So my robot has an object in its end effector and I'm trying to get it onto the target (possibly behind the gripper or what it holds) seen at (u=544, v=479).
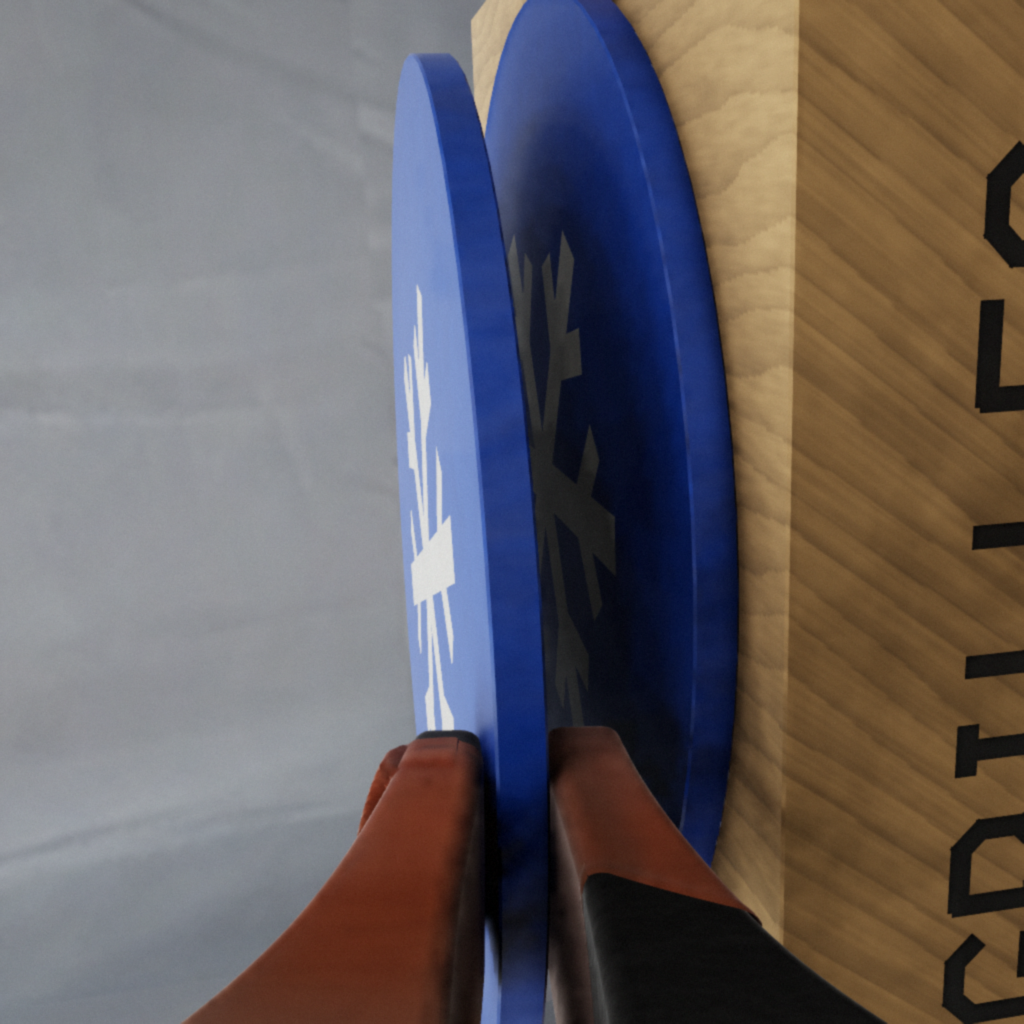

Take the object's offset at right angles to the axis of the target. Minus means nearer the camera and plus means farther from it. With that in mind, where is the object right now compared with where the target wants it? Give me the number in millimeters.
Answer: -9.3 mm
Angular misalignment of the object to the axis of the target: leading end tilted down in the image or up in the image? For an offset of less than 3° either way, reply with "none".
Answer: none
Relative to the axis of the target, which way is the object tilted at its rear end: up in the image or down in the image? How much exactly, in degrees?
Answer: Up, 1°
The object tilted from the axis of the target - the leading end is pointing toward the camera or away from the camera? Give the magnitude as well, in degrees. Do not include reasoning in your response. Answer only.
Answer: Toward, 1°
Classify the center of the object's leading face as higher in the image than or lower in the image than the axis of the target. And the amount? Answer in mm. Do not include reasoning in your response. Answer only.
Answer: Lower, 13.2 mm
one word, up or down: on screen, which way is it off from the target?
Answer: down
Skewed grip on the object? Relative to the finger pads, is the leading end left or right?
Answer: Right
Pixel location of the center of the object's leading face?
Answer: (459, 569)
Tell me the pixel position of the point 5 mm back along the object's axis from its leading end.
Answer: (427, 571)
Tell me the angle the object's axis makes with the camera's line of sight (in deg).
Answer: 84°
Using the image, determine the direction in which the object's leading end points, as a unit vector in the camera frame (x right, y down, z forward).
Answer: [0.99, -0.06, 0.15]
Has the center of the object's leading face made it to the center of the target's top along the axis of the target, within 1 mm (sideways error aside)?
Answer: No
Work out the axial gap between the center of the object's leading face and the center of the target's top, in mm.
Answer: 16.4 mm
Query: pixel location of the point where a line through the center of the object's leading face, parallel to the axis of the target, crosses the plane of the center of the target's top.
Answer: (562, 560)
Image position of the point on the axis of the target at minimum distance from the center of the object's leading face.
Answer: (446, 487)
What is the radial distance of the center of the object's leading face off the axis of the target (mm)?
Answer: 16.1 mm
